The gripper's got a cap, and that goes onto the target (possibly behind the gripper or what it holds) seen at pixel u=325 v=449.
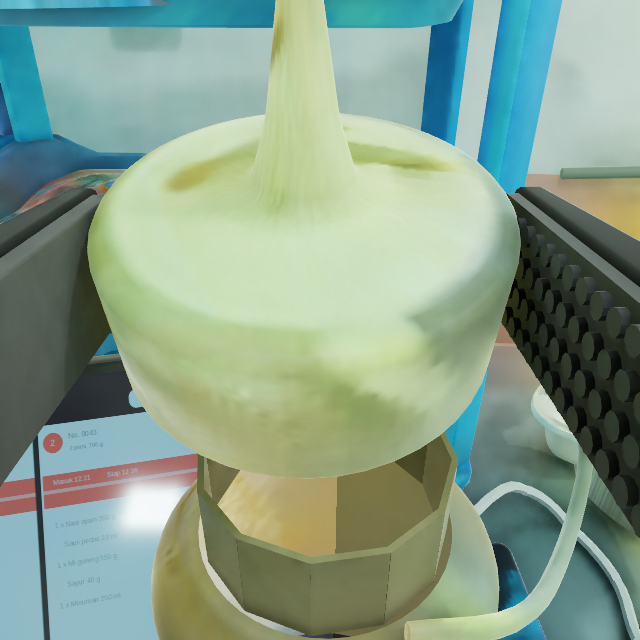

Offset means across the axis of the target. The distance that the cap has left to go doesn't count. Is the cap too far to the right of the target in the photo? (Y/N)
N
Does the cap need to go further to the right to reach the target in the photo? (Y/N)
Y
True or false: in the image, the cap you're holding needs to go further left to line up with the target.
False
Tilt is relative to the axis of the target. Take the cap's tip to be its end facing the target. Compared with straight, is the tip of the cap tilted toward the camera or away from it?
The tip is tilted 12.6° away from the camera.
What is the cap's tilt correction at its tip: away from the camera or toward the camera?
The tip needs 12.6° toward the camera.
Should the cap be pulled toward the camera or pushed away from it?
pushed
